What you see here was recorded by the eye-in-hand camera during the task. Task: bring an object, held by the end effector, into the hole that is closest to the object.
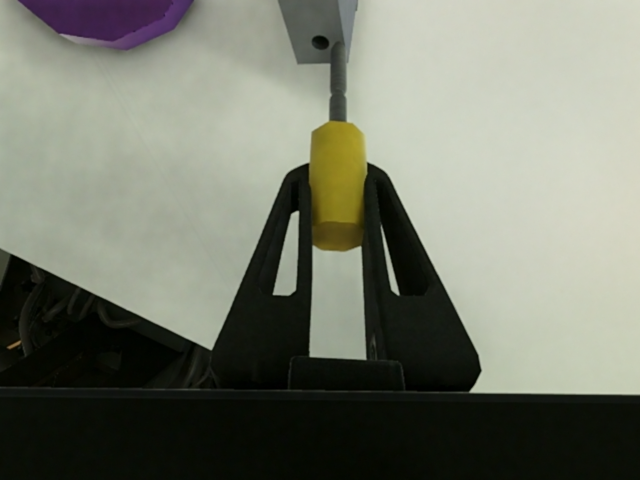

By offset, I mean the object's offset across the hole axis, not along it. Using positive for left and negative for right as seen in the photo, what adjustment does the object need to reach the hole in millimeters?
+7.0 mm
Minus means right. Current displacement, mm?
-7.0 mm
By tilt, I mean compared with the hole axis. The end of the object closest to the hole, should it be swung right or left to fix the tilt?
It should be swung right.
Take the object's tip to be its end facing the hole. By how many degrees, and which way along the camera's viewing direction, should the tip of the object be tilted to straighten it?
10.5° toward the camera
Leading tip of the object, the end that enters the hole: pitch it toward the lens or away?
Toward the lens
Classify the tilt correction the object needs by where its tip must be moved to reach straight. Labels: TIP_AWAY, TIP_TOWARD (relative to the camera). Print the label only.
TIP_TOWARD
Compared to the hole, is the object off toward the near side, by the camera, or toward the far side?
Toward the near side, 3.5 mm.
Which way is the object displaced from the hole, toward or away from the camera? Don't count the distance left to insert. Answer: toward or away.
toward
